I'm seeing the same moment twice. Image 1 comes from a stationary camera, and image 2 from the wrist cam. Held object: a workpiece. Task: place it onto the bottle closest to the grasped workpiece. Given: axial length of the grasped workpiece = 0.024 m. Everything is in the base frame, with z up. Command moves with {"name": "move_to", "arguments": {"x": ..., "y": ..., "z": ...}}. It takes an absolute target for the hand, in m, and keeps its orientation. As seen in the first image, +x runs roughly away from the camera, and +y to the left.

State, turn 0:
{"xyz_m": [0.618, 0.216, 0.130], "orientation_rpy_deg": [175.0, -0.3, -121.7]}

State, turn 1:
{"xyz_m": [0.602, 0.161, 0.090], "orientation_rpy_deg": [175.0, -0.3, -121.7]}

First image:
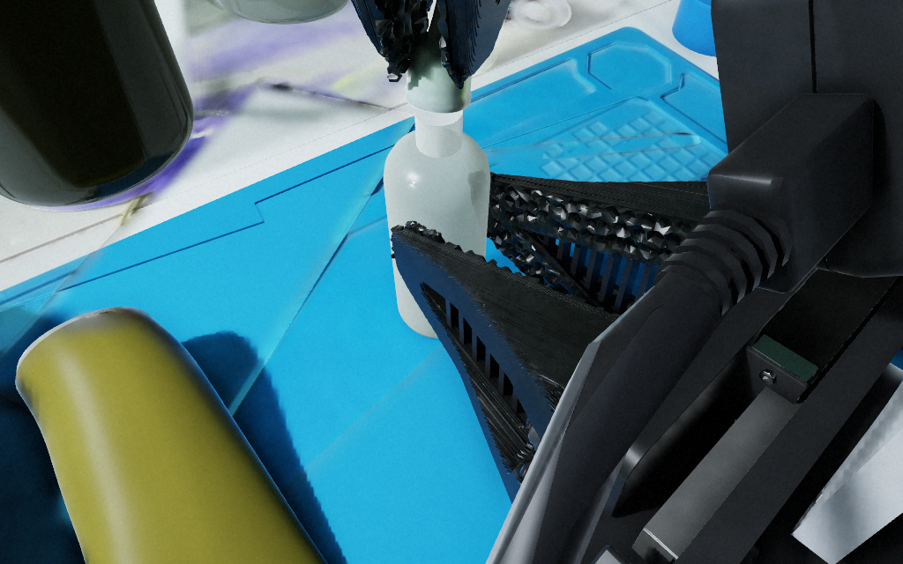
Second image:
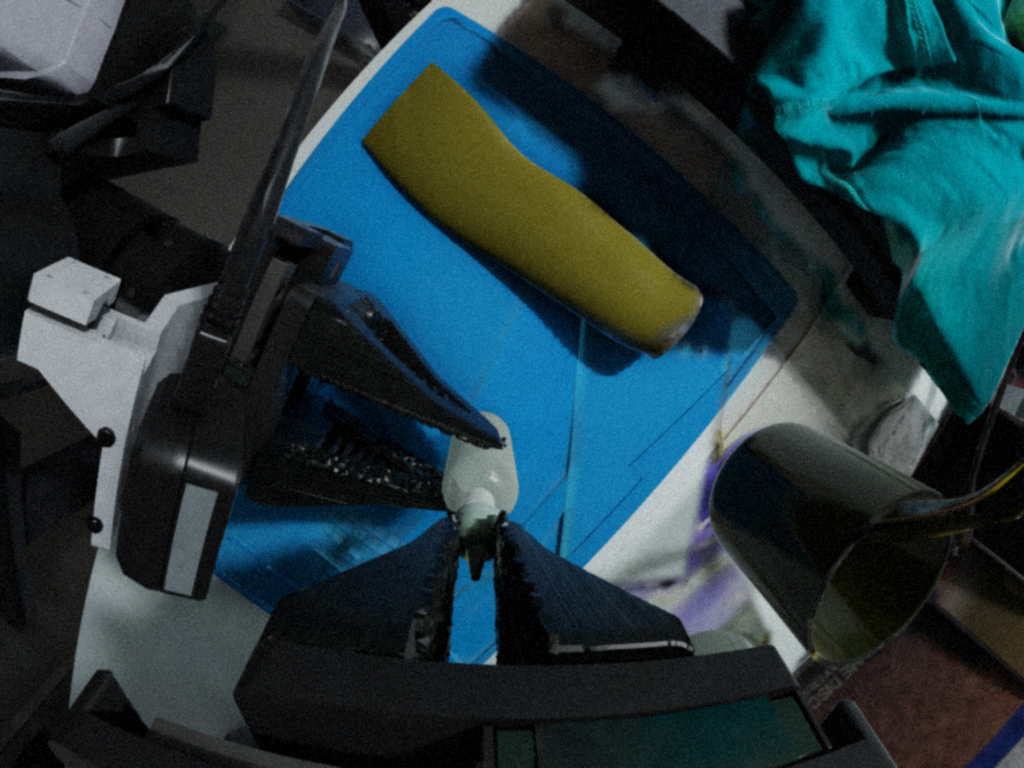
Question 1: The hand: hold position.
{"name": "move_to", "arguments": {"x": 0.602, "y": 0.161, "z": 0.090}}
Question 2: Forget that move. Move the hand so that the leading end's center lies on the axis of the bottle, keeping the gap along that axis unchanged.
{"name": "move_to", "arguments": {"x": 0.602, "y": 0.161, "z": 0.090}}
